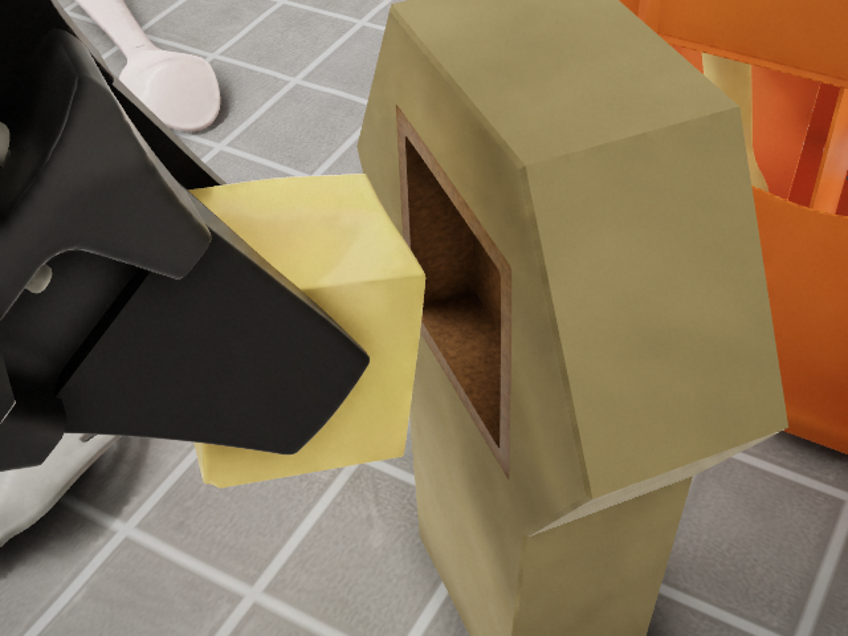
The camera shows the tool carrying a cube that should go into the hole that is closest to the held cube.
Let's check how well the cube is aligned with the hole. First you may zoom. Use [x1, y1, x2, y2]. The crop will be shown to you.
[180, 60, 670, 550]
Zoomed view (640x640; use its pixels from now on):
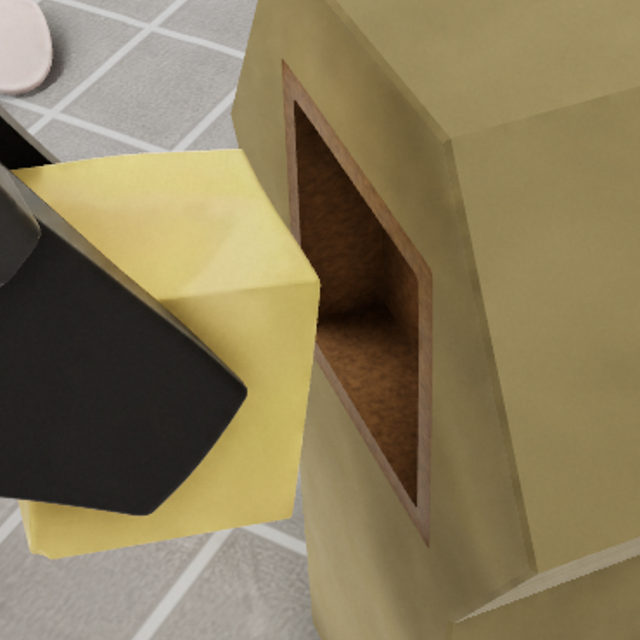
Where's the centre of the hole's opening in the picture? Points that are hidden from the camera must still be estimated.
(355, 304)
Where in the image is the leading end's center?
(273, 327)
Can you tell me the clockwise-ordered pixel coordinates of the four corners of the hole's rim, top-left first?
(293, 96), (421, 275), (417, 509), (304, 325)
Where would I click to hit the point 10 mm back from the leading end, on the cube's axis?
(199, 335)
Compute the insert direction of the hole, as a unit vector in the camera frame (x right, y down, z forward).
[0.92, -0.28, 0.26]
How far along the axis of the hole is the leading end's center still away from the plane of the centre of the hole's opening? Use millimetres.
11.5 mm
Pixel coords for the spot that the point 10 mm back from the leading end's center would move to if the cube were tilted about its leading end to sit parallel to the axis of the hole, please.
(201, 348)
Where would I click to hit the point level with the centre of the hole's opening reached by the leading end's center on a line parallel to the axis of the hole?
(354, 302)
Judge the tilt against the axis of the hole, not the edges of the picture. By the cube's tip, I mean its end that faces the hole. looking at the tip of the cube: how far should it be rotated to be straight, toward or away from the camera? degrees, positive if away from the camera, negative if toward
-2°
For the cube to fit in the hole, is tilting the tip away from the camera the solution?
No
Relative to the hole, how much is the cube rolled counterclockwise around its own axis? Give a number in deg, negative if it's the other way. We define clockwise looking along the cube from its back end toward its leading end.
7
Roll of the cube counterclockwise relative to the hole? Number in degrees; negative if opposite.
7
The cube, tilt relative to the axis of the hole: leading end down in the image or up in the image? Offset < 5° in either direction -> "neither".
down
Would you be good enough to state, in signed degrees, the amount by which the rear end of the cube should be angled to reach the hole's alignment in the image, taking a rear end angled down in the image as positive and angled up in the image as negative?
+10°
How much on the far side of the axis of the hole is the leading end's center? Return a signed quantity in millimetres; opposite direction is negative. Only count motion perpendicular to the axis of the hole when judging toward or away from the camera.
0.5
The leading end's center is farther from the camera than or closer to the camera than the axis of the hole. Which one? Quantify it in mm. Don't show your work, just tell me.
farther, 0.5 mm
